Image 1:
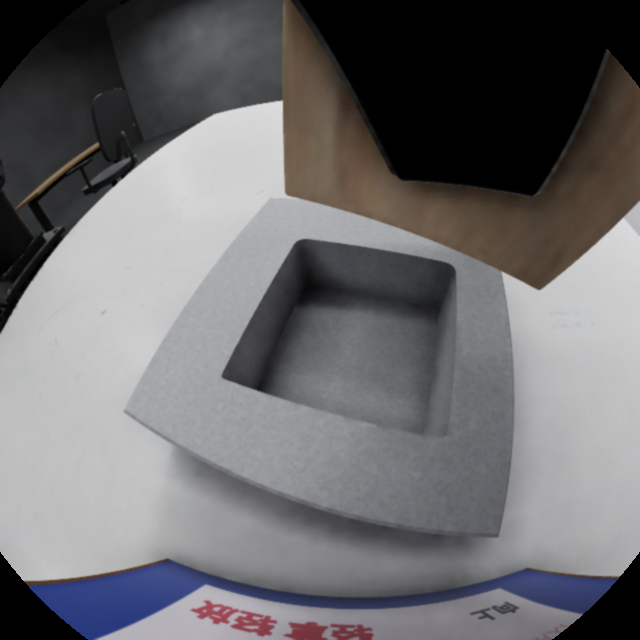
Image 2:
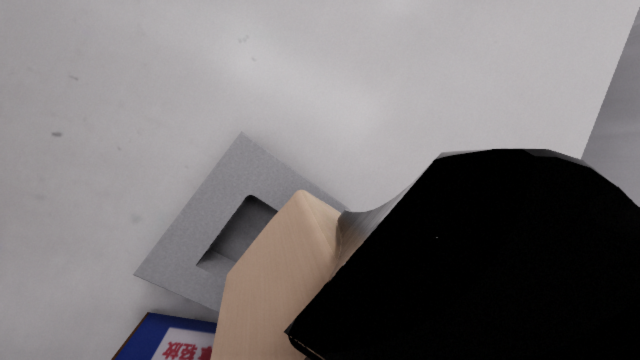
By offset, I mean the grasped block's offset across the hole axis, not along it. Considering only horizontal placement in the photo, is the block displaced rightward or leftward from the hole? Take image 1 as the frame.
It's displaced rightward.
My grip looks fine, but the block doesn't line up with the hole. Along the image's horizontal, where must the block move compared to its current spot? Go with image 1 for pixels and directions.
To the left of it.
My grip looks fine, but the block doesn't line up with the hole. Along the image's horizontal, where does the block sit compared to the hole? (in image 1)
To the right of it.
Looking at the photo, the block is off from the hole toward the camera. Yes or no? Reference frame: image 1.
No
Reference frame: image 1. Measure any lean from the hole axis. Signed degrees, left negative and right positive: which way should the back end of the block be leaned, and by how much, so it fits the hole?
-11.8°
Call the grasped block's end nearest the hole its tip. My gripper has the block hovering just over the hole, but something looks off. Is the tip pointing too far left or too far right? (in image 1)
Too far left.
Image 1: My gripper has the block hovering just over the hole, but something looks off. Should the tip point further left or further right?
Further right.
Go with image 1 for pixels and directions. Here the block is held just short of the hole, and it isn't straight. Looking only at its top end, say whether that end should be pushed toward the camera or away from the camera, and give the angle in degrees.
Away from the camera, 9.7°
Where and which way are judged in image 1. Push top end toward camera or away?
away
